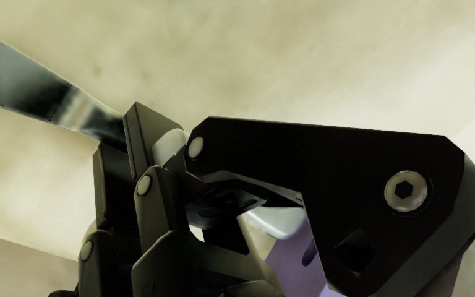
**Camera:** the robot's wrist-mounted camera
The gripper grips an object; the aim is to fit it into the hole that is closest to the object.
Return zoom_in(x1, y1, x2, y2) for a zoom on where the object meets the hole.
zoom_in(240, 170, 360, 290)
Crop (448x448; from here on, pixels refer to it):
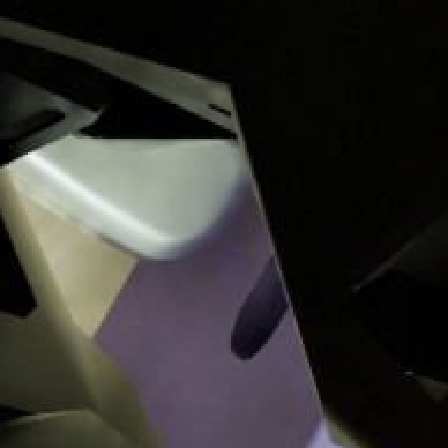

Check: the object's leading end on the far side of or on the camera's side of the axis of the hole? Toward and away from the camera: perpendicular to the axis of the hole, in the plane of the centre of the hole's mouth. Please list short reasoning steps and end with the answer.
Leading end at (235, 200), hole at (283, 275)
Gap along the axis ≈ 10.5 mm
Pushed straight in, it lands at (282, 224)
Its miss has a component of 22.4 px away from the camera
Scale that way ≈ 5.71 px/mm
Offset = 22.4 / 5.71 = 3.9 mm
=> far side

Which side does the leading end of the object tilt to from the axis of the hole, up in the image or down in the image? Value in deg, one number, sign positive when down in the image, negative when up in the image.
-1
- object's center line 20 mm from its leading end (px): (142, 154)
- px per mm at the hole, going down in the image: 7.3
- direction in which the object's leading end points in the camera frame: [0.70, 0.41, 0.58]
